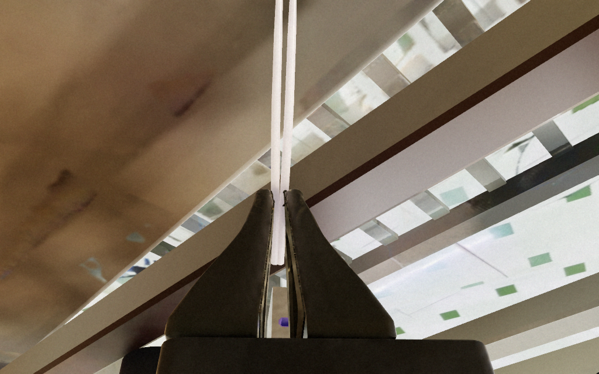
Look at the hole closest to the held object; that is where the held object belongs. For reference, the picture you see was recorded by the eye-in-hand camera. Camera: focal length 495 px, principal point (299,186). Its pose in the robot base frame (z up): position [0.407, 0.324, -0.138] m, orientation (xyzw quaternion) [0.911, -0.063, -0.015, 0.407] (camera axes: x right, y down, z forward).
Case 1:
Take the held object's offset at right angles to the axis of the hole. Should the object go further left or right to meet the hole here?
right
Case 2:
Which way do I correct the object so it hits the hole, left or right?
right
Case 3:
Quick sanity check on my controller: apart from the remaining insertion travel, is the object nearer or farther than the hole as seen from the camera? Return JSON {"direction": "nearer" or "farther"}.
{"direction": "nearer"}
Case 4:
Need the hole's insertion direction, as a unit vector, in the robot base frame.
[-0.24, -0.97, 0.00]
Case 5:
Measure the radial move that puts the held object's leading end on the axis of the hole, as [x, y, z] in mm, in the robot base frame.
[8.2, -2.0, -0.2]
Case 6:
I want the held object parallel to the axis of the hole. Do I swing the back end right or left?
Right
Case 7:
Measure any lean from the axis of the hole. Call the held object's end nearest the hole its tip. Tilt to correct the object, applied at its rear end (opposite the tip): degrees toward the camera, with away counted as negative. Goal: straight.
27°
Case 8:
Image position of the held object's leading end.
(277,263)
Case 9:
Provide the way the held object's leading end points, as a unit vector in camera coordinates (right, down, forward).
[-0.04, 0.93, 0.35]
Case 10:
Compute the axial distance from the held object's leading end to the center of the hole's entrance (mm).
47.6
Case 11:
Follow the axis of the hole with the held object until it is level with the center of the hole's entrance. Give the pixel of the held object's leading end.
(268,322)
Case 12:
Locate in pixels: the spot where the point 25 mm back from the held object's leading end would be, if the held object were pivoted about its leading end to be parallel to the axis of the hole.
(283,222)
